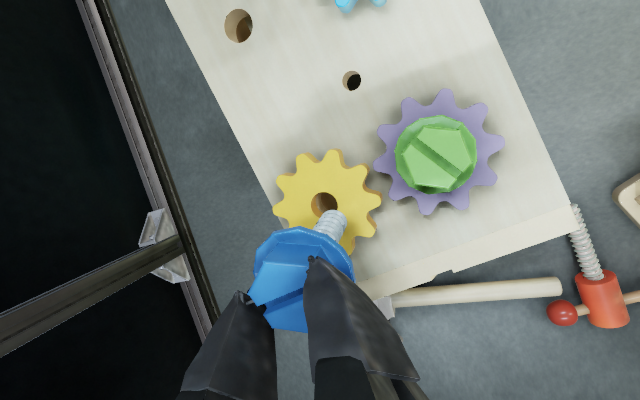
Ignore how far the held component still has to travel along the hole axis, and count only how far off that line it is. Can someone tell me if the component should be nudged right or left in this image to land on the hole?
It should be nudged left.

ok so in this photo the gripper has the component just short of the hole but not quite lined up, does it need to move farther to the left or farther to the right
farther to the left

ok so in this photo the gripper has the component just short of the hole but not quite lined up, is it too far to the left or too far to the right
too far to the right

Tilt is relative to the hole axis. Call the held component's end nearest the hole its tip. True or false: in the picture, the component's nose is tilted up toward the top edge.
True

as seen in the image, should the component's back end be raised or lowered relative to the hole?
it should be raised.

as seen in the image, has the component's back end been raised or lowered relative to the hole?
it's been lowered.

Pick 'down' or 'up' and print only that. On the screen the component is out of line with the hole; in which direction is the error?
down

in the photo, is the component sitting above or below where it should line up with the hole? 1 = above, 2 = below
2
